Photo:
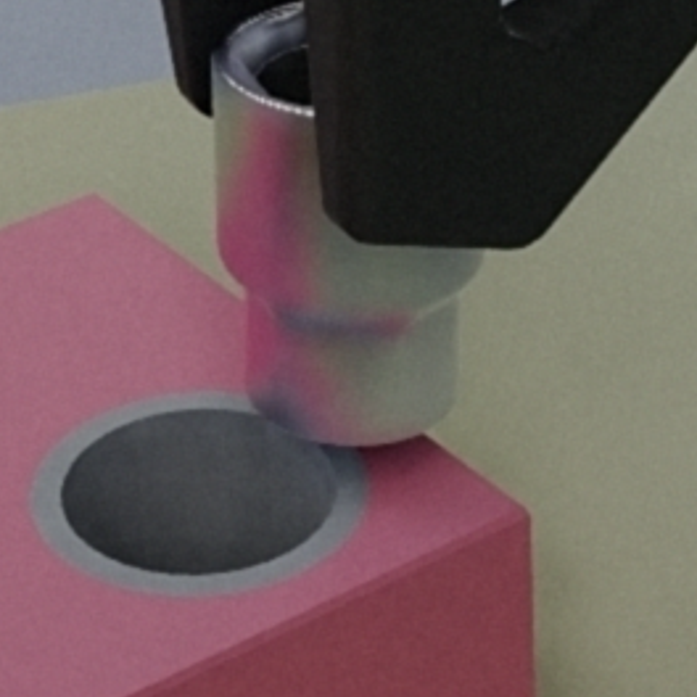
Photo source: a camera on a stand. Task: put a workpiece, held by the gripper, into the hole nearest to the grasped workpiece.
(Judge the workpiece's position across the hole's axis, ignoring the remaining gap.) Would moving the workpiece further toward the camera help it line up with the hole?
Yes
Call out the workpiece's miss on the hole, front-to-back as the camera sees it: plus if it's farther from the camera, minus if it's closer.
+5.5 mm
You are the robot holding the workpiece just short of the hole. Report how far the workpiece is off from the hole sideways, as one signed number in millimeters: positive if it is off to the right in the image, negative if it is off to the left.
+10.5 mm
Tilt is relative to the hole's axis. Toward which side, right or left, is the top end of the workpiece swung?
right
